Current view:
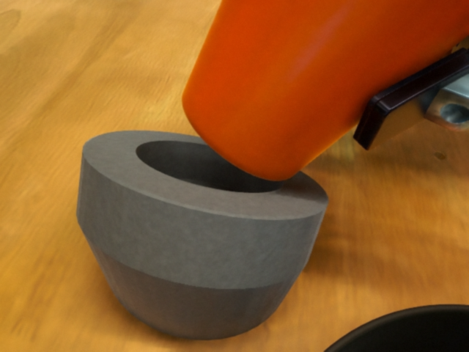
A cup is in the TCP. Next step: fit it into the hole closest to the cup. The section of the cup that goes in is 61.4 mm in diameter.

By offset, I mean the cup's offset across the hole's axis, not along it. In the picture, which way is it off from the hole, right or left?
right

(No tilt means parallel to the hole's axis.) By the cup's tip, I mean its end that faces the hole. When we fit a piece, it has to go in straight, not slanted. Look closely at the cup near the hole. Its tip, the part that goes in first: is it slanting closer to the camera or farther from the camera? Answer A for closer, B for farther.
B

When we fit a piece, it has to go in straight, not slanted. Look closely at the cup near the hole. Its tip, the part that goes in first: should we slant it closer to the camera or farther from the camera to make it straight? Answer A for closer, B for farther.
A

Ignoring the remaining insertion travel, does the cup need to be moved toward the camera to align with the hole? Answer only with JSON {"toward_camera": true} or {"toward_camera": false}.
{"toward_camera": false}

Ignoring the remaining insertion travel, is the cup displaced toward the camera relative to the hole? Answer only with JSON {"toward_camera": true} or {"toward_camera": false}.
{"toward_camera": true}

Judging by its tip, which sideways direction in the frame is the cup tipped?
Left
